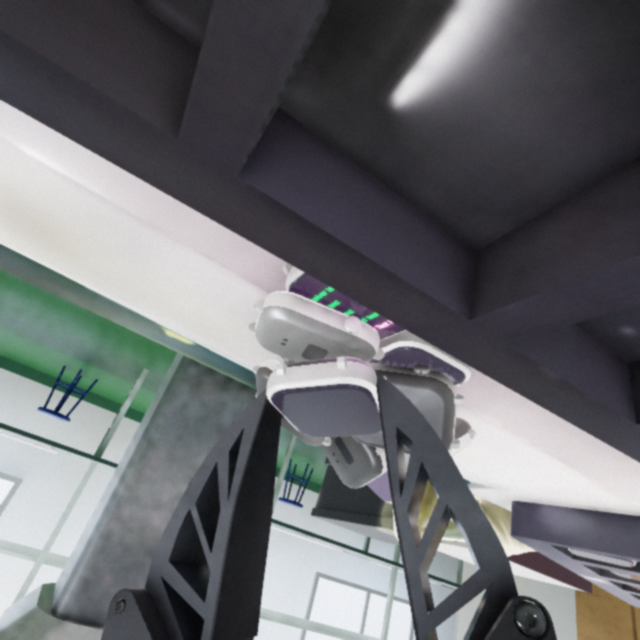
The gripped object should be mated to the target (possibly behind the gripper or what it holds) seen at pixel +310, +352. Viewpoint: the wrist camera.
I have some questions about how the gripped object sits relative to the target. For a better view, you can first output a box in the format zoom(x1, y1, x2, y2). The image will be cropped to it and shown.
zoom(180, 230, 490, 540)
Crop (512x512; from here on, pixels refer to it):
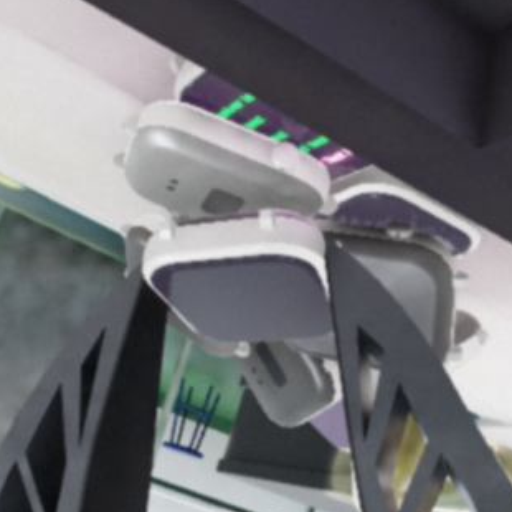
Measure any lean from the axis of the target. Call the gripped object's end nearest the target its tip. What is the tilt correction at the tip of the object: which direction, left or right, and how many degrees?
Right, 12°
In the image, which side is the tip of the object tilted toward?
Left
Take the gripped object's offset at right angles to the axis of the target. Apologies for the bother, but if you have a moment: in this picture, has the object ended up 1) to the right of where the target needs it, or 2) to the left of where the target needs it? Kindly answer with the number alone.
1
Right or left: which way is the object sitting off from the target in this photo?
right
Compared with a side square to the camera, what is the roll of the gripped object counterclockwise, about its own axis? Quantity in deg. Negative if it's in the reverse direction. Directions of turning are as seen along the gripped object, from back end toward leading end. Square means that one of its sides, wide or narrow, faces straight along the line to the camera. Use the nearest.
+17
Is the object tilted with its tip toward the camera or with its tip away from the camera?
It's tilted 7° with its tip away from the camera.
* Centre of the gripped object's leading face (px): [251, 255]
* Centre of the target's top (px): [214, 202]
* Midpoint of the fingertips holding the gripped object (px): [248, 270]
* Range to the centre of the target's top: 14.7 cm
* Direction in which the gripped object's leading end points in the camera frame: [0.05, -0.81, 0.59]
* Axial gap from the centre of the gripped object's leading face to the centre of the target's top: 9.3 mm
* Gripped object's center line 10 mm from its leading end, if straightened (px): [239, 298]
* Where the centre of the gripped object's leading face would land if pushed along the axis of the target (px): [262, 218]
